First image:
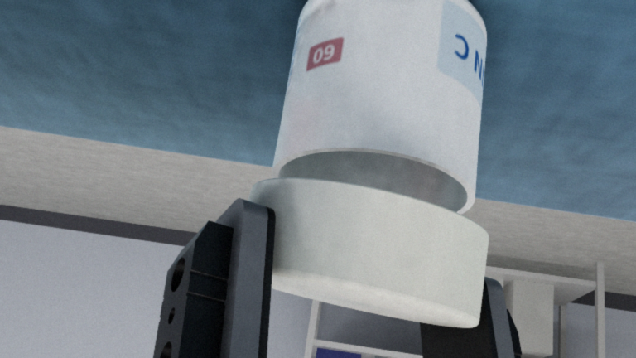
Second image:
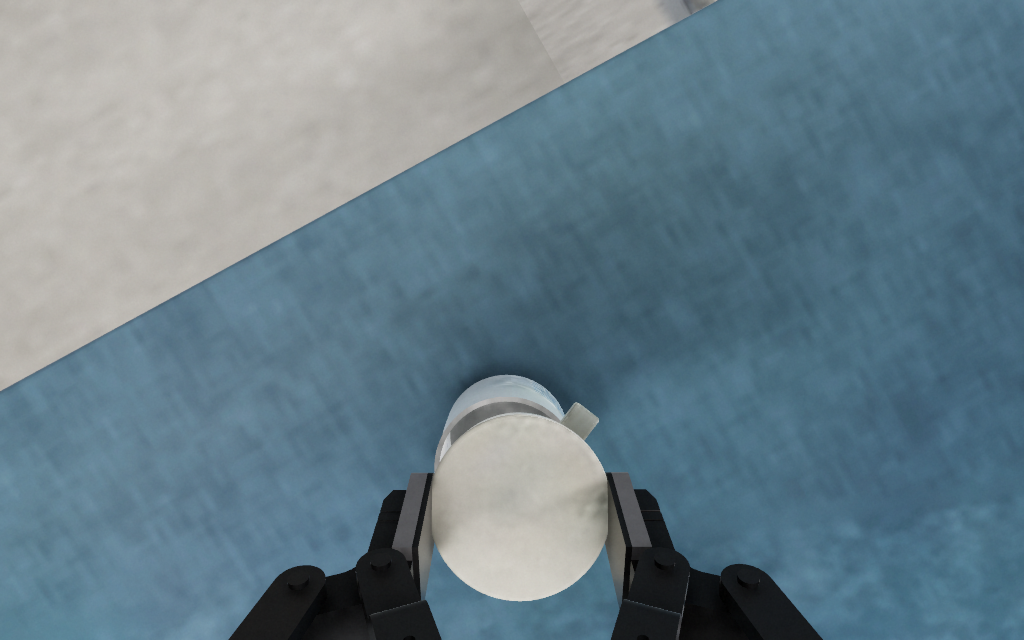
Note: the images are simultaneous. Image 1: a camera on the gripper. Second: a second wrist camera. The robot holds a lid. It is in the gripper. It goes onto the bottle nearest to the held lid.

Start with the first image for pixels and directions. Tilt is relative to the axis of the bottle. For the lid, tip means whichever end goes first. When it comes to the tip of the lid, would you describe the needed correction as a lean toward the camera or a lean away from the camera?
Away
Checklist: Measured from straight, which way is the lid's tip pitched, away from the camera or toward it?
The tip is pitched 7° toward the camera.
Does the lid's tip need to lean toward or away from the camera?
It needs to lean away from the camera.
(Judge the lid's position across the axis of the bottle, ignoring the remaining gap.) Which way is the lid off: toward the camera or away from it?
Toward the camera, 7.5 mm.
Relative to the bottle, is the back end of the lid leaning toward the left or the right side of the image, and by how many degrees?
Toward the left side, 4 degrees
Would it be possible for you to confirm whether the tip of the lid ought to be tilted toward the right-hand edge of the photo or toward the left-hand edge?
It ought to be tilted toward the left-hand edge.
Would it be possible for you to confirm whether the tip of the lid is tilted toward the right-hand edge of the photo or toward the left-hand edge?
It is tilted toward the right-hand edge.
